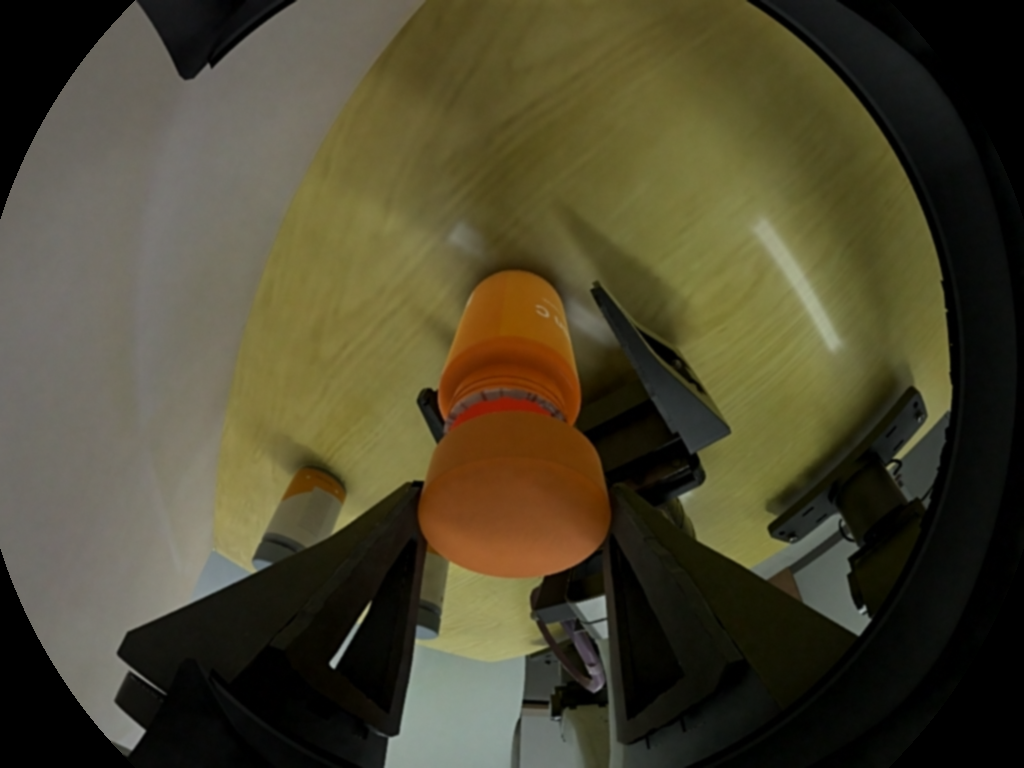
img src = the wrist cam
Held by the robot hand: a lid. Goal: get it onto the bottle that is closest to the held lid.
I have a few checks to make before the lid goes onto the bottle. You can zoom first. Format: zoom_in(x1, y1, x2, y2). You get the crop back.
zoom_in(370, 340, 660, 630)
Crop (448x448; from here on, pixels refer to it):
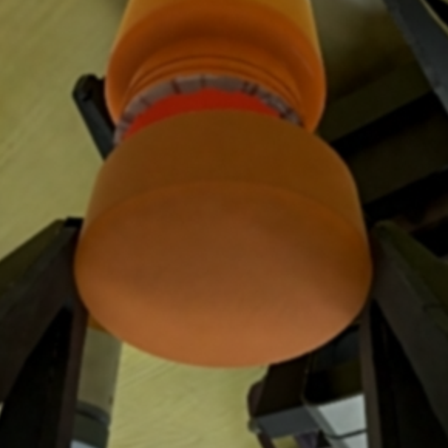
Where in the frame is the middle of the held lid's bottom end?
[224, 219]
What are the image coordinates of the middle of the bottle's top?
[211, 156]
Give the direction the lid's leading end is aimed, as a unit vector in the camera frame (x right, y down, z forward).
[0.02, -0.49, 0.87]
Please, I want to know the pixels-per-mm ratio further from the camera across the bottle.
3.5
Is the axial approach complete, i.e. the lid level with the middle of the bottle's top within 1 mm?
No
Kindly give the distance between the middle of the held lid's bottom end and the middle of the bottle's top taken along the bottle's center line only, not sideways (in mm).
15.3
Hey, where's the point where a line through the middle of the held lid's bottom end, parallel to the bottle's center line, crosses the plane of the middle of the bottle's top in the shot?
[226, 162]
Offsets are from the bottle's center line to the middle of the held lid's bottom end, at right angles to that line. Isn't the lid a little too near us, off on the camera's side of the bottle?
No
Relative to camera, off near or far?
Far
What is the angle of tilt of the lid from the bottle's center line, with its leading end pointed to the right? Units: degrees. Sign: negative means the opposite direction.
0
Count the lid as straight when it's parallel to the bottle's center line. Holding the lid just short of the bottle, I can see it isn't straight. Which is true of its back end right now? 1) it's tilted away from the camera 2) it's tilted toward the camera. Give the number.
2
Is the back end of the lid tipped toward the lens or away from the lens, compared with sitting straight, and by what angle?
Toward the lens, 5°
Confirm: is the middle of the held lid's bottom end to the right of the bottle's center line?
Yes
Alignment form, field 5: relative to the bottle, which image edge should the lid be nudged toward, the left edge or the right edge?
Left edge
